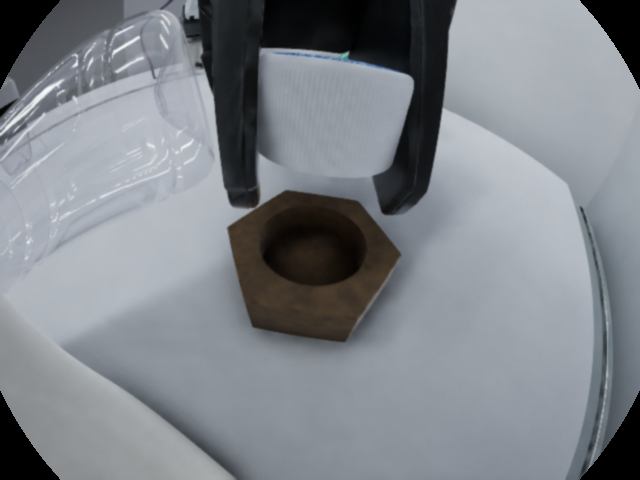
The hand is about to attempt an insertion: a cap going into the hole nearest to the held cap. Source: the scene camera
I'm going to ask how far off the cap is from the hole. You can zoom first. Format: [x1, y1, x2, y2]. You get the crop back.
[150, 0, 520, 370]
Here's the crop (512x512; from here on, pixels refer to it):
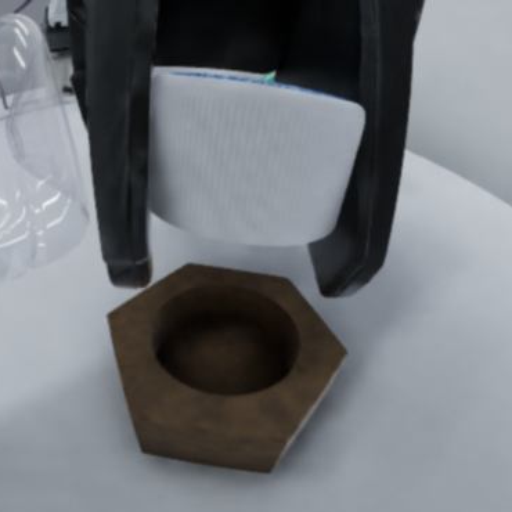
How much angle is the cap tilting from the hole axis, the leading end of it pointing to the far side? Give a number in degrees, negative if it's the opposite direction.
-1
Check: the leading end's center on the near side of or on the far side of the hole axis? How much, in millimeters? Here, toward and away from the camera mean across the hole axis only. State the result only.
0.4 mm to the far side
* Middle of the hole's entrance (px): (226, 331)
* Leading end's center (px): (241, 198)
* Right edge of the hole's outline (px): (300, 340)
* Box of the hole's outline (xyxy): [150, 284, 300, 395]
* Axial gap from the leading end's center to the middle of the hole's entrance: 29.4 mm
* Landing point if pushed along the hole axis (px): (225, 330)
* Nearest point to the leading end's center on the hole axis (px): (242, 199)
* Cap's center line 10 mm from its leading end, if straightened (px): (249, 137)
